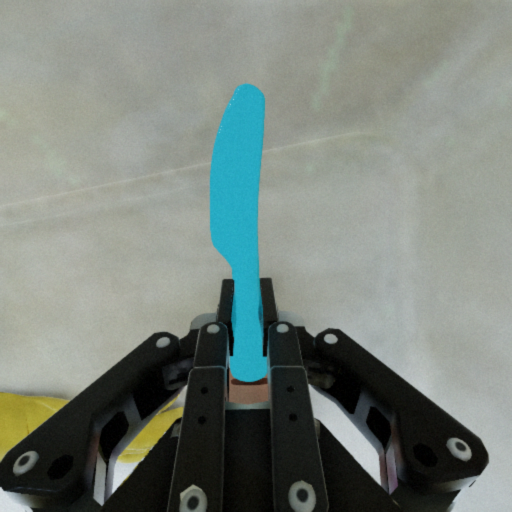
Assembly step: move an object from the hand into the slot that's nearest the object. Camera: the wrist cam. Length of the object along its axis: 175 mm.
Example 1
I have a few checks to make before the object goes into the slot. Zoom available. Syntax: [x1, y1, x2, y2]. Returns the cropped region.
[130, 230, 340, 440]
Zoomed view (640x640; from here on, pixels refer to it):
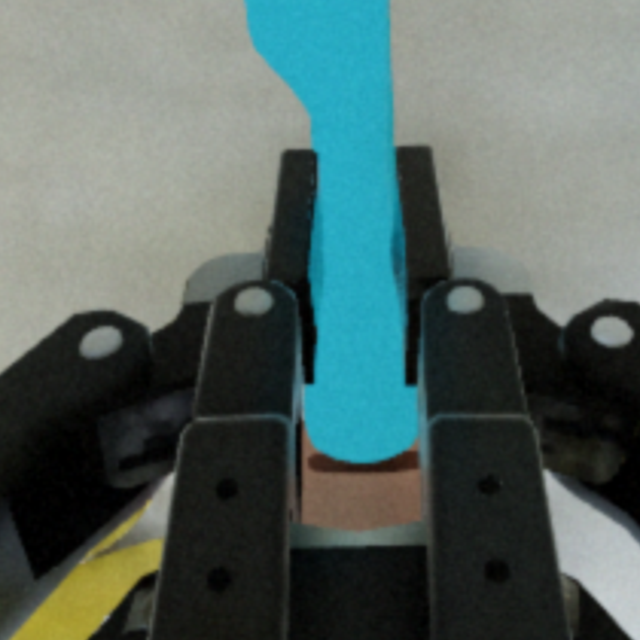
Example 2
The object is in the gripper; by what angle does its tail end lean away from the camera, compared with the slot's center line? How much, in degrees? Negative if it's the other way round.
-13.7
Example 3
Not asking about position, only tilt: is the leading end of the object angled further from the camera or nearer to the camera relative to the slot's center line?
Further
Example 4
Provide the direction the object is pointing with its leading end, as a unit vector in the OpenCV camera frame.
[0.01, 0.87, 0.50]
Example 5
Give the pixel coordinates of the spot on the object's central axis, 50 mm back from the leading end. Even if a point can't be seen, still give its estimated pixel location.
(357, 292)
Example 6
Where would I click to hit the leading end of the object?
(364, 455)
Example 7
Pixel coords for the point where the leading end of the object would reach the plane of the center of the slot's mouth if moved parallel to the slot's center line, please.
(364, 472)
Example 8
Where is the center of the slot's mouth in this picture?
(366, 462)
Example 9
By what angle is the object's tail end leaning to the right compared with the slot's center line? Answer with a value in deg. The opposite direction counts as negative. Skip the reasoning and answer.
-0.4
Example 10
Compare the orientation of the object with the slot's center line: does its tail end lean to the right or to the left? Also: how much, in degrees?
Left, 0.4°
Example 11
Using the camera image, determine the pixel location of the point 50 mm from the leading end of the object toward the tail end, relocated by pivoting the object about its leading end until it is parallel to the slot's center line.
(358, 257)
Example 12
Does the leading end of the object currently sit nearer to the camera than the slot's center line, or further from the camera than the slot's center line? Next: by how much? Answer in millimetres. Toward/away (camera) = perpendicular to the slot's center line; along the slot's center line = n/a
Nearer, 3.1 mm
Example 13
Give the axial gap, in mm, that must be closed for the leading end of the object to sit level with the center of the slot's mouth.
4.7 mm
